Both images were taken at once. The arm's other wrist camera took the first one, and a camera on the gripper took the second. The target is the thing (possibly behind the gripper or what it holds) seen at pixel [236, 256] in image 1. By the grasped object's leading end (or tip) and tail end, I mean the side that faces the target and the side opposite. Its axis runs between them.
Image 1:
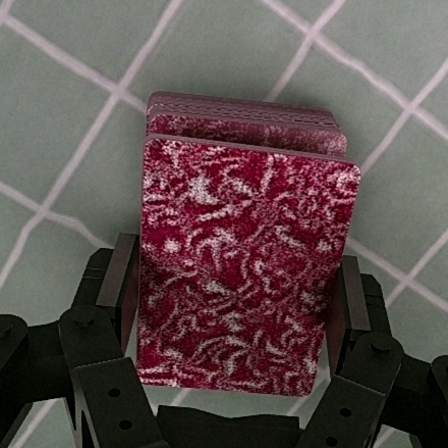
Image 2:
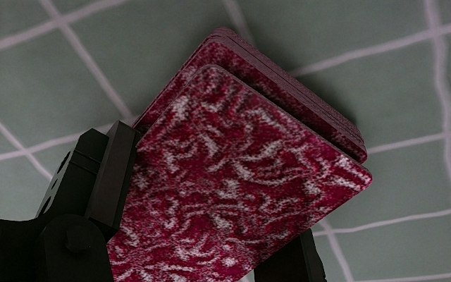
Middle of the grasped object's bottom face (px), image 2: [198, 214]
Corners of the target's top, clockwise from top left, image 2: [213, 33], [374, 154], [199, 270], [67, 203]
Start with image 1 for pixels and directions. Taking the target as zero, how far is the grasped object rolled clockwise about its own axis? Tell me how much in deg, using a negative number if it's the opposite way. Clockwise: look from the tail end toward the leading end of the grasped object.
0
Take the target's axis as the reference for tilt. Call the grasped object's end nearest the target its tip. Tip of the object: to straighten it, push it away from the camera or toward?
Away
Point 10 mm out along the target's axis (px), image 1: [236, 271]
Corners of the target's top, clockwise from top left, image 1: [148, 110], [349, 130], [307, 375], [136, 366]
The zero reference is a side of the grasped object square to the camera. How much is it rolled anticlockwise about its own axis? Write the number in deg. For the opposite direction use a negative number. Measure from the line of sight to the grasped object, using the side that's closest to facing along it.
-2
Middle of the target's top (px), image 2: [204, 181]
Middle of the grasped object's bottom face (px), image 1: [236, 276]
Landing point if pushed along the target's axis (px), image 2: [204, 182]
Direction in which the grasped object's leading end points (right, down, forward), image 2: [-0.03, -0.61, 0.79]
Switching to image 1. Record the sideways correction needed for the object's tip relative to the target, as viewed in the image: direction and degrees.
Left, 5°
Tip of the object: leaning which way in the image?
Right
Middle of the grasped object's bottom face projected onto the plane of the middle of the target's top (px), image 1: [235, 256]
